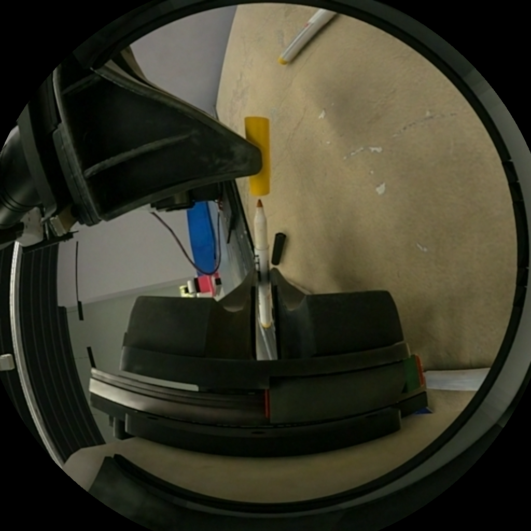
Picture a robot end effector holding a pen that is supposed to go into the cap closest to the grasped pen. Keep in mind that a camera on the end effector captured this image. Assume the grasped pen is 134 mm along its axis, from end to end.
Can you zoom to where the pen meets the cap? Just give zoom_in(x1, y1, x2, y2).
zoom_in(210, 150, 310, 250)
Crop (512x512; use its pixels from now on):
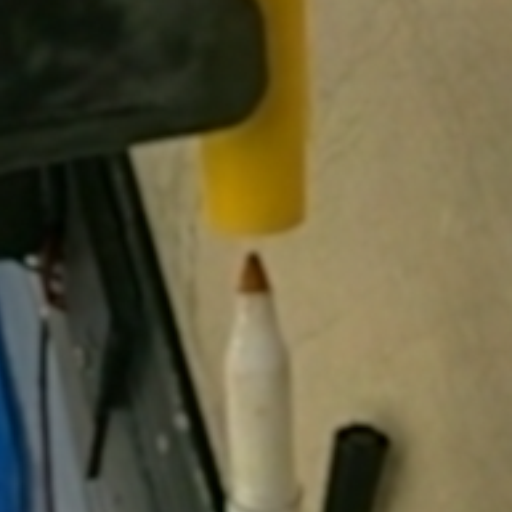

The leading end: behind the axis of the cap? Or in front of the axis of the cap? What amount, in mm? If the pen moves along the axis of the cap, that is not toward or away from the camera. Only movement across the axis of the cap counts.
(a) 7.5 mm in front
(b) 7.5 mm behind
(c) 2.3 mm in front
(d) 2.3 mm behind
d

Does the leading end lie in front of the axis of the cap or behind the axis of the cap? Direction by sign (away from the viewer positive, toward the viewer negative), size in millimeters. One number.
2.3

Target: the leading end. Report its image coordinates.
(253, 252)

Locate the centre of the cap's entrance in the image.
(256, 218)

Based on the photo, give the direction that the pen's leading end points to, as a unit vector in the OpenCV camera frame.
[-0.03, -0.73, -0.68]

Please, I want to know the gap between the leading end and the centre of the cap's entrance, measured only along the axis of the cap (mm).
4.9

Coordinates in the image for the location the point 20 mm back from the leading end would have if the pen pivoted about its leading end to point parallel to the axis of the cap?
(261, 403)

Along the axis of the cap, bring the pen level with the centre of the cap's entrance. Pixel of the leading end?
(250, 211)
